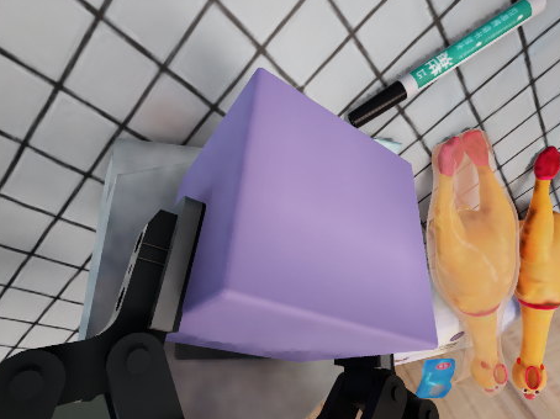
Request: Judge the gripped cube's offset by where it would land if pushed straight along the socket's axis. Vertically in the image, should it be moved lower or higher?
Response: Lower
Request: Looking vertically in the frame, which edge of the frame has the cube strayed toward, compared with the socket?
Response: The top edge
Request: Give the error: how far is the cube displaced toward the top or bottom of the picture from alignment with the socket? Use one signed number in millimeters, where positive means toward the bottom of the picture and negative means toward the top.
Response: -7.3 mm
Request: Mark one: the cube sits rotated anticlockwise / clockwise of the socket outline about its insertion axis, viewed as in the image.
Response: clockwise
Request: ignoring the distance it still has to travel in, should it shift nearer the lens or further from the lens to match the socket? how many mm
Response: further from the lens, 9.6 mm
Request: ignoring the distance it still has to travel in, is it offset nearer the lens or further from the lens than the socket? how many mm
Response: nearer the lens, 9.6 mm
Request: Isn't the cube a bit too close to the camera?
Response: Yes
